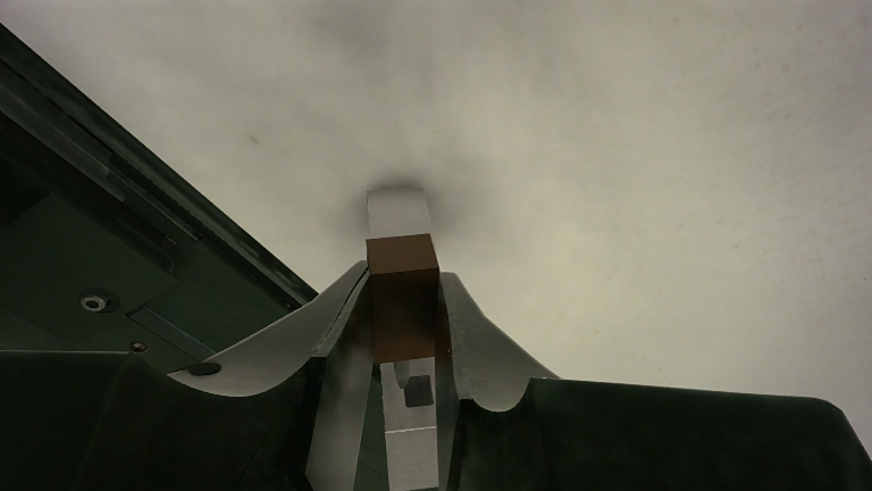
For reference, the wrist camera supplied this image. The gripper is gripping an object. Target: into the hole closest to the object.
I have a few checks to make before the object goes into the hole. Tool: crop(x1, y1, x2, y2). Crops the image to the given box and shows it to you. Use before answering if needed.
crop(340, 300, 460, 420)
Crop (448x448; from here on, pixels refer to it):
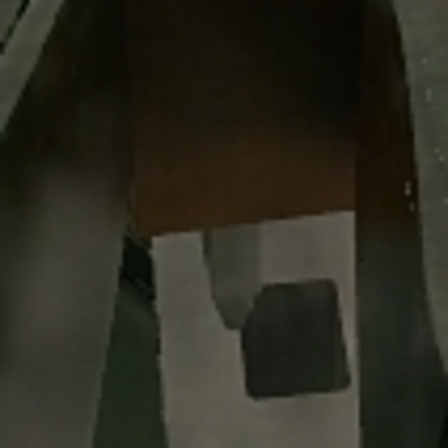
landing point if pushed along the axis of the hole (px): [231, 337]
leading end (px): [231, 313]
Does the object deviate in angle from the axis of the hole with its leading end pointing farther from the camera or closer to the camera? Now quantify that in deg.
0 degrees
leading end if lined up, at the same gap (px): [292, 314]
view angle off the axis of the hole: 34 degrees
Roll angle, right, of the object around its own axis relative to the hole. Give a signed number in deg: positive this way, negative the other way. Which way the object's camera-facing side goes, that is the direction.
3
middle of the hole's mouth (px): [292, 337]
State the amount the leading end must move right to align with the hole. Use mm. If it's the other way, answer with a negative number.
5.0
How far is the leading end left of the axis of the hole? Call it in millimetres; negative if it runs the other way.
5.0
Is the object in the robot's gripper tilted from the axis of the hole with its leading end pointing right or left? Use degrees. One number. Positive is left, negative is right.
1
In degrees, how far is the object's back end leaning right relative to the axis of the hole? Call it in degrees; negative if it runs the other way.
1
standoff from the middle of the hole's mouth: 3.3 mm
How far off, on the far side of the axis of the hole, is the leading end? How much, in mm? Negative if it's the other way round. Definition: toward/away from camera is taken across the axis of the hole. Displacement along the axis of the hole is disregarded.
0.3
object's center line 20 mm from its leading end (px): [229, 157]
